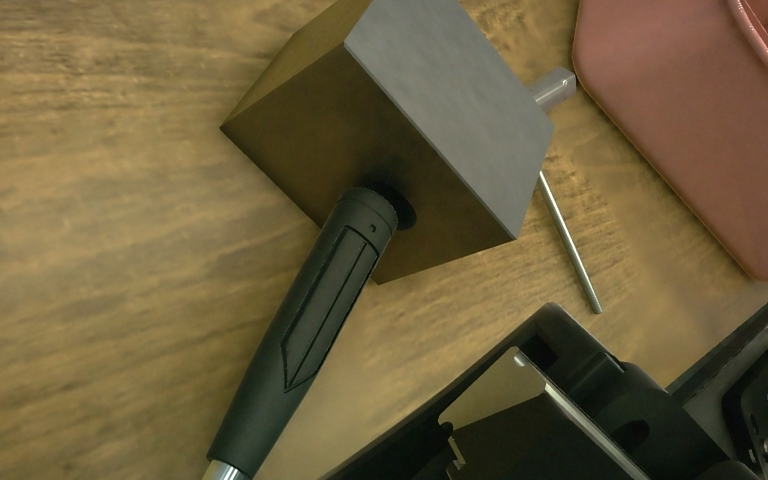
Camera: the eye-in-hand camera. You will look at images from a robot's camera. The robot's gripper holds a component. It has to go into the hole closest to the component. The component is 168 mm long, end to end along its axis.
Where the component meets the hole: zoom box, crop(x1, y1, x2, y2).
crop(240, 120, 550, 430)
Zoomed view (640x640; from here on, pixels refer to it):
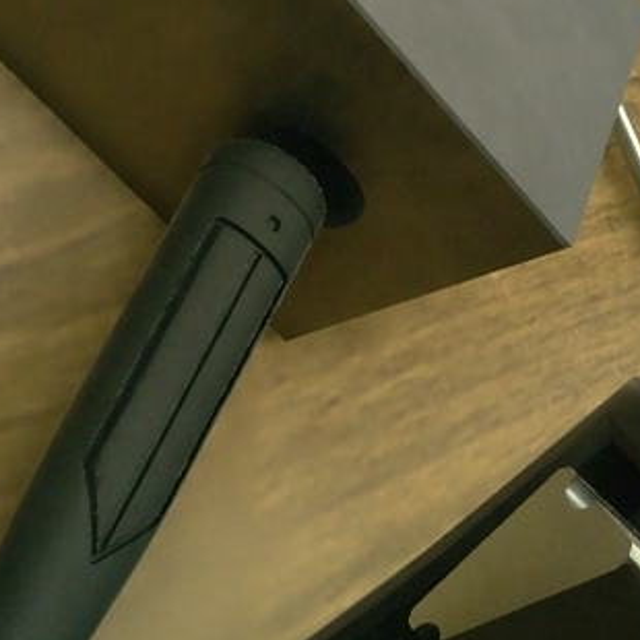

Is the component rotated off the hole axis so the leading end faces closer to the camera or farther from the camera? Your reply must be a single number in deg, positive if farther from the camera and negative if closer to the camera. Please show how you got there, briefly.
Leading end at [273, 174]
50 mm back along its center line: [108, 475]
If it were straight, that would be at [123, 458]
The difference has a component of 24.7 px farther from the camera
At about 3.99 px/mm, that's 24.7 / 3.99 = 6.2 mm
Its rear end leans asin(6.2 / 50) = 7° that way, so its leading end points closer to the camera
Answer: -7

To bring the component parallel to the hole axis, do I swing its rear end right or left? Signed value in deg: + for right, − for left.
1

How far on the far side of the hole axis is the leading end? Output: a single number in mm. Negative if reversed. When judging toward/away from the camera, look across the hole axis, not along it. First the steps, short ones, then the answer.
Leading end at [273, 174], hole at [304, 179]
Gap along the axis ≈ 2.0 mm
Pushed straight in, it lands at [279, 164]
Its miss has a component of 0.9 px closer to the camera
Scale that way ≈ 4.68 px/mm
Offset = 0.9 / 4.68 = 0.2 mm
Answer: -0.2

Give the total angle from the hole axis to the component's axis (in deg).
7
